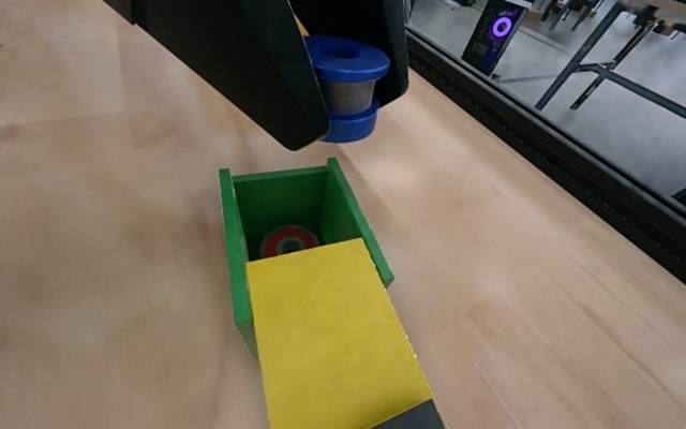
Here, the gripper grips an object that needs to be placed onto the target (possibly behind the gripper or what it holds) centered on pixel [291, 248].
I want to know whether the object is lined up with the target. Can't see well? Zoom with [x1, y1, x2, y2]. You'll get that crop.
[140, 0, 460, 320]
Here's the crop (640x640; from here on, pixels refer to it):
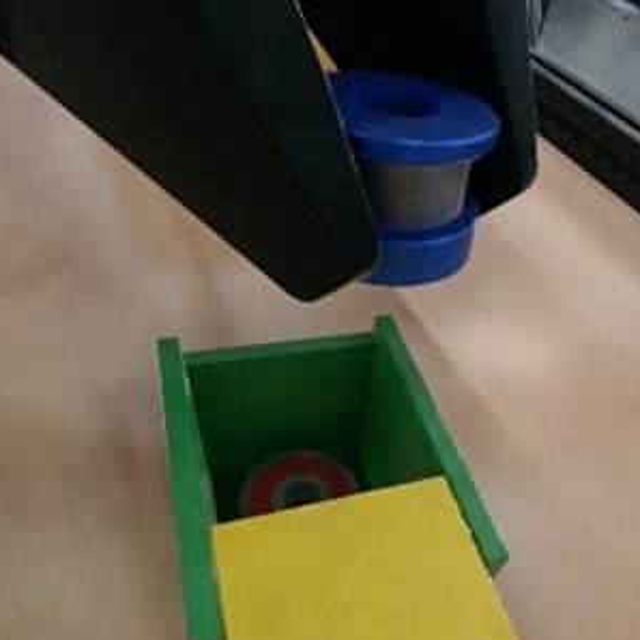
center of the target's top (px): [302, 498]
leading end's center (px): [383, 240]
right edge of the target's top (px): [363, 502]
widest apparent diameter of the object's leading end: 176 px
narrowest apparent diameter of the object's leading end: 85 px
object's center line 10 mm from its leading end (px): [392, 147]
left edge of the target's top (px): [239, 493]
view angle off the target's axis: 31 degrees
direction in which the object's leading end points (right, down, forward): [-0.12, 0.68, 0.73]
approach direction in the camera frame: [-0.16, 0.61, 0.77]
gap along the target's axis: 39.1 mm
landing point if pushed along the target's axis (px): [354, 442]

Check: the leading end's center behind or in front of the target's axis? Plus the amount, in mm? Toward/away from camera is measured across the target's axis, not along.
behind, 11.7 mm

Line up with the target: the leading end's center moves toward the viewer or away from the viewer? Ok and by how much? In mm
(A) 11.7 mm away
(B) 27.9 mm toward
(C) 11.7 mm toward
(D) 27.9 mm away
C

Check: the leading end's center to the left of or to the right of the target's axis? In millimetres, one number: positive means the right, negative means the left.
7.5

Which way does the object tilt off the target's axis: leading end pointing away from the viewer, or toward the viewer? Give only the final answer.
toward

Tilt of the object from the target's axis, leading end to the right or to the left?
right
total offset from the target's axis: 13.9 mm
